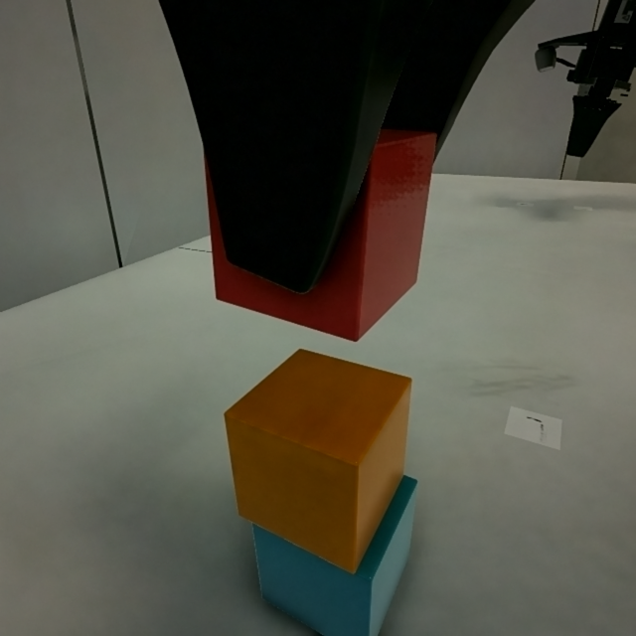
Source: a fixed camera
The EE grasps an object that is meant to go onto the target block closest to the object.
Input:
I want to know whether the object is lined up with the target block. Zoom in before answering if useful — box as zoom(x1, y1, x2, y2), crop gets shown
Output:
zoom(140, 190, 520, 570)
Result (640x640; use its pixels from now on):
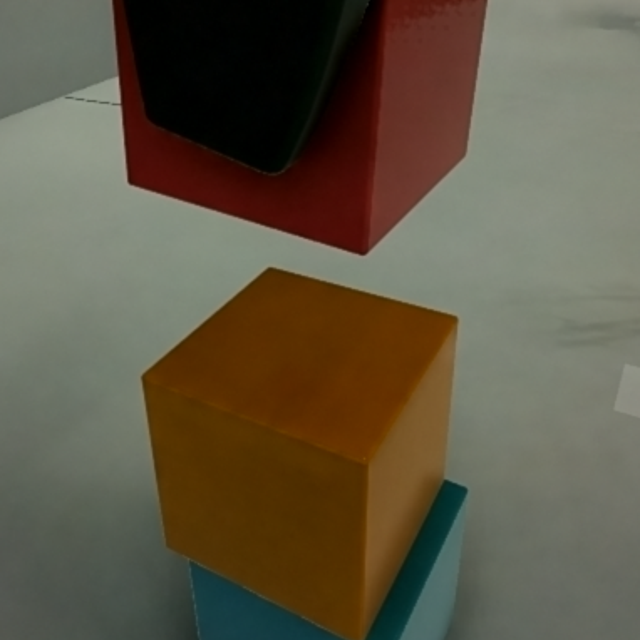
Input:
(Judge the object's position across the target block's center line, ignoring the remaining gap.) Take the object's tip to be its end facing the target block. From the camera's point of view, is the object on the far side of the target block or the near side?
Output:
The far side
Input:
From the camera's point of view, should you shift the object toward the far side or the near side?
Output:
The near side
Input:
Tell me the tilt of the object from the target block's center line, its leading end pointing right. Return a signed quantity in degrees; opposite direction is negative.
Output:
-3
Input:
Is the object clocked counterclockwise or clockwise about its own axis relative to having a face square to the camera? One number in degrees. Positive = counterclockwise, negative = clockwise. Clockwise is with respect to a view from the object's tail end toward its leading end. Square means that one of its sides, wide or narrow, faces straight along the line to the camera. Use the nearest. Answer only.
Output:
-29
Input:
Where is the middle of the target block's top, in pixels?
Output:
[308, 343]
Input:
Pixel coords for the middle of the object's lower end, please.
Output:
[306, 171]
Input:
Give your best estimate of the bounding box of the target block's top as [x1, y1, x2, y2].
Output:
[136, 263, 461, 463]
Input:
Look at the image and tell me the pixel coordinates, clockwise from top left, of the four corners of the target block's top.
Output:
[136, 375], [268, 263], [461, 314], [367, 463]
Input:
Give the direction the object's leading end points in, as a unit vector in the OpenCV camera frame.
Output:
[-0.03, 0.89, 0.46]
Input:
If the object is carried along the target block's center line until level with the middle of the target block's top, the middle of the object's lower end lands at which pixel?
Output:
[308, 319]
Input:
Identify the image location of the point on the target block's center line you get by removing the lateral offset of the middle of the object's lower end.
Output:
[305, 190]
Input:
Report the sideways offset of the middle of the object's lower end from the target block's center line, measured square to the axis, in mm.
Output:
7 mm
